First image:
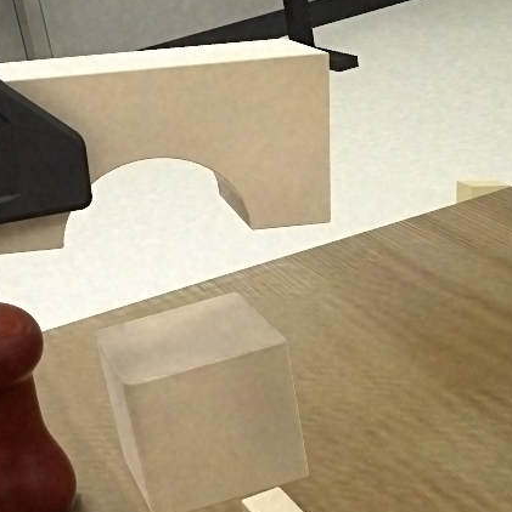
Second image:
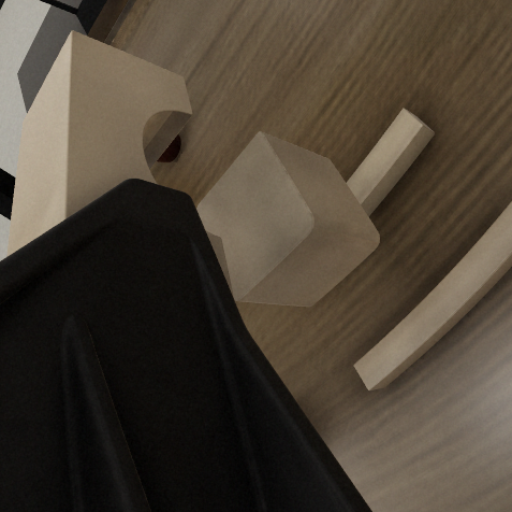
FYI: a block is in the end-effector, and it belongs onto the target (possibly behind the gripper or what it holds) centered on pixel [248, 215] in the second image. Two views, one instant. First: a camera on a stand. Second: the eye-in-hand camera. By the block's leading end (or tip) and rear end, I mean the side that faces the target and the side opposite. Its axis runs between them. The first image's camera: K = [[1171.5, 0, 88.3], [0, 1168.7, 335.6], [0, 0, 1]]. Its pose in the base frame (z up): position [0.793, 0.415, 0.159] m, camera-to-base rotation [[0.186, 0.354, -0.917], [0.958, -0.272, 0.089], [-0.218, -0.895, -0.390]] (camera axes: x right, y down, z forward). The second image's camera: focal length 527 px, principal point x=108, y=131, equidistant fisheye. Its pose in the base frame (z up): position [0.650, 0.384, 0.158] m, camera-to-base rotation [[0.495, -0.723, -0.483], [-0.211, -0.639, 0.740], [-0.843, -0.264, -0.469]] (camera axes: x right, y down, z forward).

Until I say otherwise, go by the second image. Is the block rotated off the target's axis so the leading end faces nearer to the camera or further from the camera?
Nearer

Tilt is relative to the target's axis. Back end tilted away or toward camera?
away

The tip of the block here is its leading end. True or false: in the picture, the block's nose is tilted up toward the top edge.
False

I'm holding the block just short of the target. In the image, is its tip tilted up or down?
Down

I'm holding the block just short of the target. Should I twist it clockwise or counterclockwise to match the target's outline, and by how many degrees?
Counterclockwise, 6 degrees.

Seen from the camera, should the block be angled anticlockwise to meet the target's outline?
Yes
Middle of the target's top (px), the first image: x=185, y=334
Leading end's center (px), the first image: x=143, y=220
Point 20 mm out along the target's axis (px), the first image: x=164, y=236
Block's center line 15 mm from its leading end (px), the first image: x=138, y=139
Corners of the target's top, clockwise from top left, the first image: x=92, y=330, x=239, y=289, x=287, y=339, x=123, y=386
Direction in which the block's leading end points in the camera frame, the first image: [0.08, 0.94, 0.33]
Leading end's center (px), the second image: x=167, y=216
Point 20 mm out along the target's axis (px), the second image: x=183, y=198
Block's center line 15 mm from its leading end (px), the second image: x=102, y=196
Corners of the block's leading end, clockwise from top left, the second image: x=184, y=76, x=238, y=315, x=143, y=382, x=125, y=157
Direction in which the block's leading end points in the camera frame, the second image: [0.89, 0.32, 0.33]
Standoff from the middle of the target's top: 22.8 mm
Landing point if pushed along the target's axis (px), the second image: x=243, y=232
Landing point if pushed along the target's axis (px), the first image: x=167, y=332

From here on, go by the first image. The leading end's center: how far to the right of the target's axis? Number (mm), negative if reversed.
-3.2

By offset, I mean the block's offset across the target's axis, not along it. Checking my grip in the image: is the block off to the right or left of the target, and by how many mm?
Left, 3.2 mm
